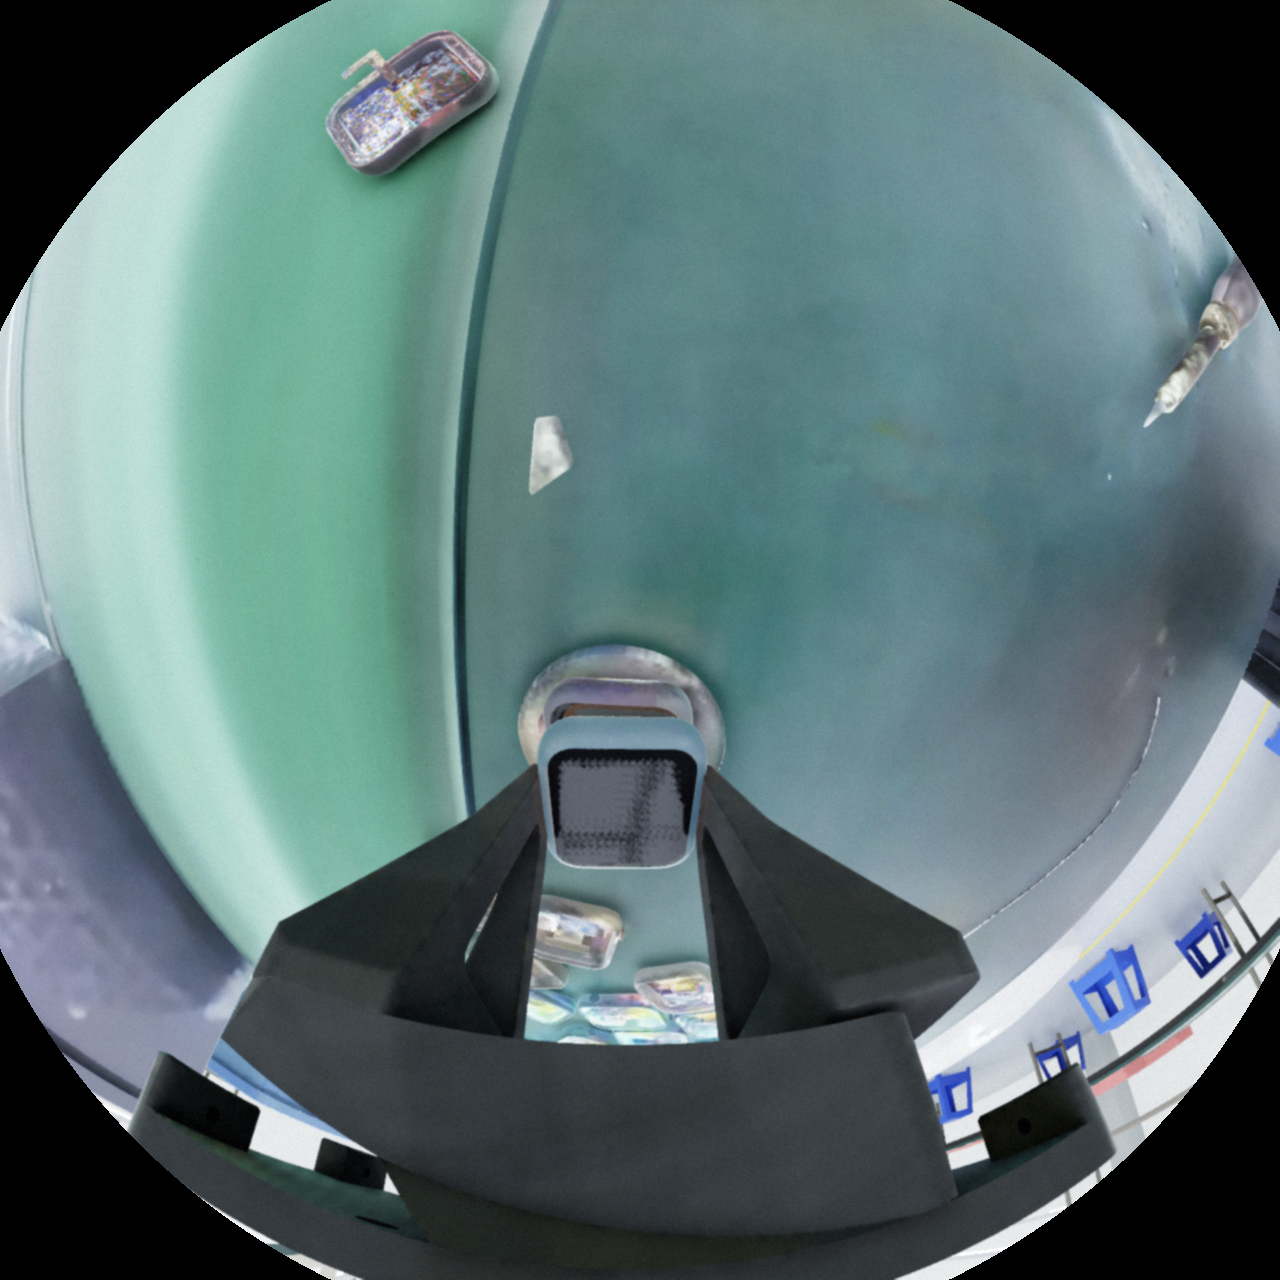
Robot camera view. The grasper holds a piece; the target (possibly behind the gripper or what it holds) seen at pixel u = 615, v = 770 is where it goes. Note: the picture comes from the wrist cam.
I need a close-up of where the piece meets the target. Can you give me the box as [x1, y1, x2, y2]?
[470, 610, 760, 900]
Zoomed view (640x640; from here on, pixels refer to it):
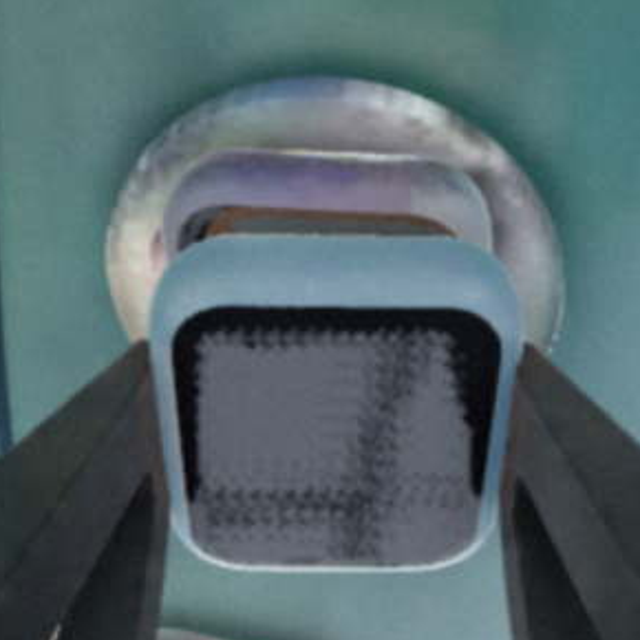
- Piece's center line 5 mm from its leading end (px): [334, 426]
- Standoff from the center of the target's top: 7.0 mm
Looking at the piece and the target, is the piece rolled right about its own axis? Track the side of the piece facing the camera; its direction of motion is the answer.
Yes
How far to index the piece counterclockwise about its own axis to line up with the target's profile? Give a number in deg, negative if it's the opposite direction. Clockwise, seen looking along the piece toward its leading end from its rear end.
3
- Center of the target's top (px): [322, 353]
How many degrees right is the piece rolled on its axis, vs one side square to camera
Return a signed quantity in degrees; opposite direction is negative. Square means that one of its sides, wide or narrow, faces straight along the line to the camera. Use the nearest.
1
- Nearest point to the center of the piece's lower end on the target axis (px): [313, 394]
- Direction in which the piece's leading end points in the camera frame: [-0.04, -0.42, 0.91]
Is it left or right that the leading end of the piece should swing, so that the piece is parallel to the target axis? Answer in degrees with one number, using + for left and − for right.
-8
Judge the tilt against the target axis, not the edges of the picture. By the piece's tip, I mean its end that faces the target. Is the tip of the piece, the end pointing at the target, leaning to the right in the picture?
No
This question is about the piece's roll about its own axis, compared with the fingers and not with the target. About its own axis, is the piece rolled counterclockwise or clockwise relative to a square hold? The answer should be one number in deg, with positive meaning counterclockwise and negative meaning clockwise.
-1
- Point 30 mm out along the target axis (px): [278, 554]
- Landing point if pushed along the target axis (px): [341, 353]
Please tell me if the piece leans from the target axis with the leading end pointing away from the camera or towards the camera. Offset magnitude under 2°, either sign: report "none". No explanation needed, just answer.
none
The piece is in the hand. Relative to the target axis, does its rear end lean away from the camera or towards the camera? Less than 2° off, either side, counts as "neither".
neither
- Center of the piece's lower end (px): [334, 394]
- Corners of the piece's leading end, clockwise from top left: [150, 226], [522, 230], [482, 521], [181, 520]
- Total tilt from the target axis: 8°
